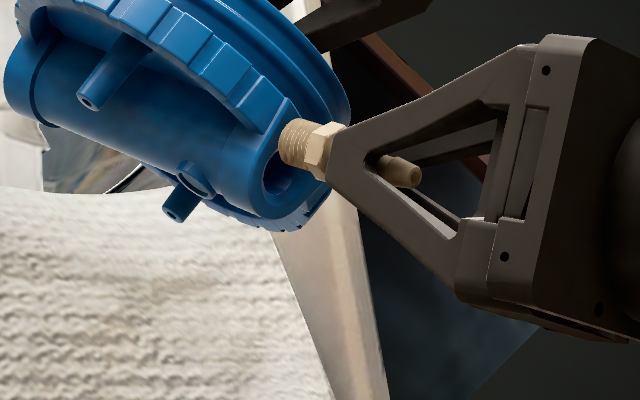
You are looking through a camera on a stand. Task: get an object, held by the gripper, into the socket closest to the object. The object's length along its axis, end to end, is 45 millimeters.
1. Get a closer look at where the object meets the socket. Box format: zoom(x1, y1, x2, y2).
zoom(220, 40, 450, 270)
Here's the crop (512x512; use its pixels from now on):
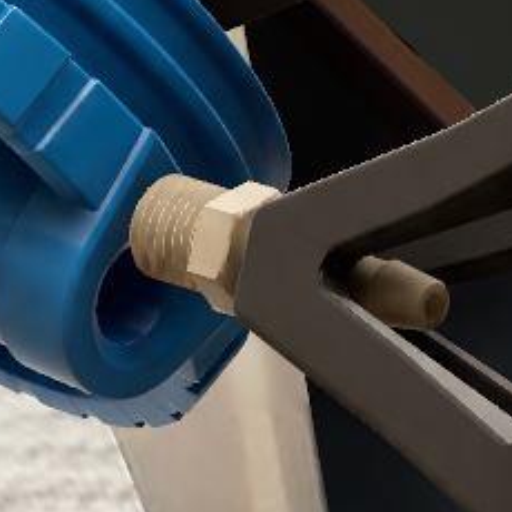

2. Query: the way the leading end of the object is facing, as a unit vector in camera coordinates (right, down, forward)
[-0.74, -0.24, 0.63]

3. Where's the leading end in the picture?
(162,225)

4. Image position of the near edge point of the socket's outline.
(104,281)

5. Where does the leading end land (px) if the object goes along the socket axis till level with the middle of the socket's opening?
(142,217)

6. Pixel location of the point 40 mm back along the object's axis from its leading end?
(406,298)

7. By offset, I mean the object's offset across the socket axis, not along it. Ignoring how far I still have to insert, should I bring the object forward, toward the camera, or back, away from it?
I should bring it back.

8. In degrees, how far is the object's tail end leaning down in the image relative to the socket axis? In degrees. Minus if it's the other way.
-4

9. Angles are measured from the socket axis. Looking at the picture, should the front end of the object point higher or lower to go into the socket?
higher

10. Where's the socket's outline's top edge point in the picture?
(170,234)

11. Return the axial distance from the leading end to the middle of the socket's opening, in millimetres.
3.6 mm

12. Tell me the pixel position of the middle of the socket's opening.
(145,297)
